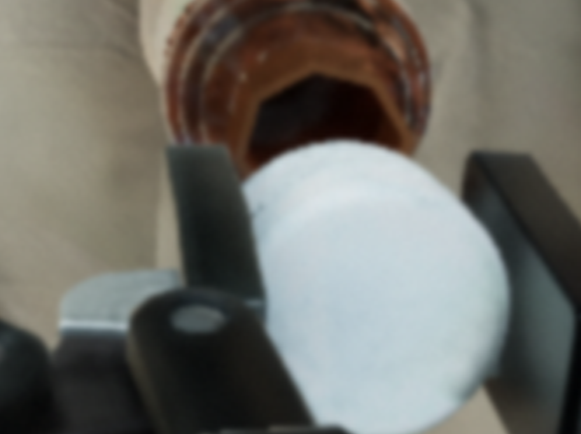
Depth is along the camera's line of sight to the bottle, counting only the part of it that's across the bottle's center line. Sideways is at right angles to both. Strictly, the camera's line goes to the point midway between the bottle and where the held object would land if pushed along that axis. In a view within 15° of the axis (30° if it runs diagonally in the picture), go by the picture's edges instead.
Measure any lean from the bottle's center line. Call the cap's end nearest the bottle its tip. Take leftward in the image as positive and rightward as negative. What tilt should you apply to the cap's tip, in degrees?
-5°
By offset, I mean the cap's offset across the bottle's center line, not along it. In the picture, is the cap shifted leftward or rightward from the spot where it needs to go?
It's shifted leftward.
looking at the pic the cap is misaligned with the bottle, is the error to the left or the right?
to the left
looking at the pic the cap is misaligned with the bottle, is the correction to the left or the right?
to the right
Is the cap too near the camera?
No
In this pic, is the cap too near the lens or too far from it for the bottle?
Too far
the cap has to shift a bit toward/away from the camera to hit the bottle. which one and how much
toward, 3.3 mm
